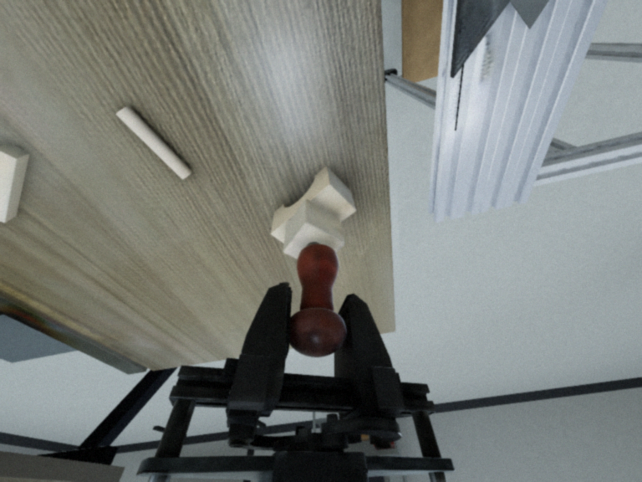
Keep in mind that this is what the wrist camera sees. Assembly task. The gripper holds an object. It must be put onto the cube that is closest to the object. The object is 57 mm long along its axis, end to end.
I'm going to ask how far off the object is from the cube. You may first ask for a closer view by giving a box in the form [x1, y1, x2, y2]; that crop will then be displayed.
[190, 130, 430, 370]
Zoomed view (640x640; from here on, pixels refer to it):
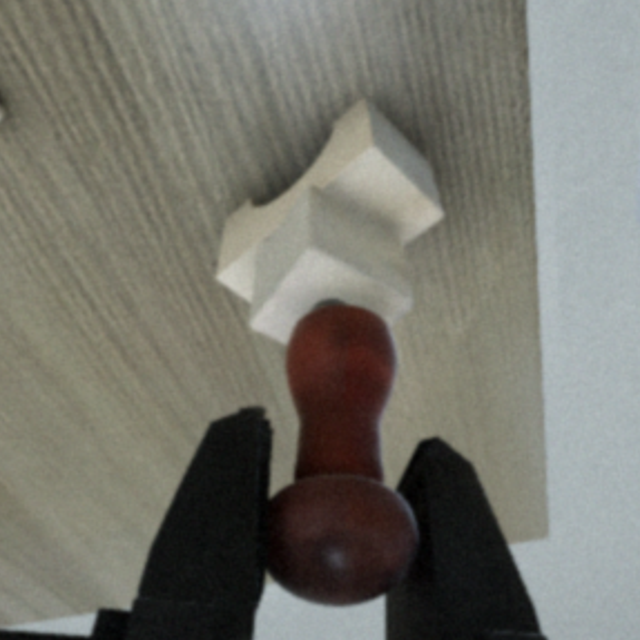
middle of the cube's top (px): [330, 316]
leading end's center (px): [342, 340]
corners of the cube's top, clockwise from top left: [311, 247], [417, 305], [346, 374], [244, 327]
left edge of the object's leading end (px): [289, 341]
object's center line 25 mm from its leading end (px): [339, 431]
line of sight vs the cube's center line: 42.7 degrees
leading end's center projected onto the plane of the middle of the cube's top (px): [340, 315]
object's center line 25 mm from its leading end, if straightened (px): [347, 429]
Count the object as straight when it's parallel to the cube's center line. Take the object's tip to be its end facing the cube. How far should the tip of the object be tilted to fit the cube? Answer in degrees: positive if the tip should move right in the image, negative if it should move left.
-3.6°
